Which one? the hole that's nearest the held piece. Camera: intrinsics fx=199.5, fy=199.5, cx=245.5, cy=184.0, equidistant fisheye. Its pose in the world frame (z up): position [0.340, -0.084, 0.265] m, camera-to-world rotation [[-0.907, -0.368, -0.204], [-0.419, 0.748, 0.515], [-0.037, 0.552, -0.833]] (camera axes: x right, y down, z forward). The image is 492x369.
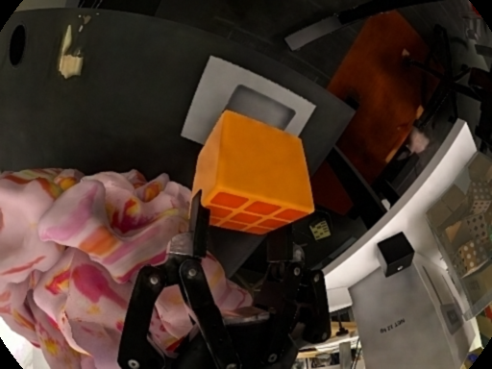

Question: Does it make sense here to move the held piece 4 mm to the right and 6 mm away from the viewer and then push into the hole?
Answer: Not yet. That move goes the wrong way. Tilt the held piece's rear end 26° toward the viewer, pivoting on its leading end. Shift the held piece 4 mm to the right and 6 mm toward the viewer. Then slide it straight in.
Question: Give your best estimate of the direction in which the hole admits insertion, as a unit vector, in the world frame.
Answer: [0.00, 0.00, -1.00]
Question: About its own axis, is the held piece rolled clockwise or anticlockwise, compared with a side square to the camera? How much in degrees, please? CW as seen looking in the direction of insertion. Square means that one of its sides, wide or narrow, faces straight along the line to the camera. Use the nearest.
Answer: Clockwise, 21°
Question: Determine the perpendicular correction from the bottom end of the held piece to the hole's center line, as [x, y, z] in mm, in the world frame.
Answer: [-1.4, -6.5, 0.0]
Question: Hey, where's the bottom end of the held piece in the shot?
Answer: [246, 145]
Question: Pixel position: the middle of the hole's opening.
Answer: [252, 122]
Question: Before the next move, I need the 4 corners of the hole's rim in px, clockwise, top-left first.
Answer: [234, 81], [296, 111], [267, 160], [210, 135]
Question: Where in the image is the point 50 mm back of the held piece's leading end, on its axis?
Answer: [241, 209]
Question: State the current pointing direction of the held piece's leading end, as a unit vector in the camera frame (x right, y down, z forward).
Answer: [0.06, -0.86, 0.50]
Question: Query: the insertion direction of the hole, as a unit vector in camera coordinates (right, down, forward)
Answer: [0.04, -0.55, 0.83]
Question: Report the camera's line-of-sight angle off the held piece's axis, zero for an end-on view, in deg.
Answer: 49°
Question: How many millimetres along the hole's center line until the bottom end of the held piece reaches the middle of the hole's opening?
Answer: Hard to tell from this far: about 30 to 50 mm. A closer look would help.
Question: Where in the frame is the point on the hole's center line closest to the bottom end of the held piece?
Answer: [252, 139]
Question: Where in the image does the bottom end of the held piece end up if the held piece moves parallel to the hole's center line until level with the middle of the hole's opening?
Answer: [248, 128]
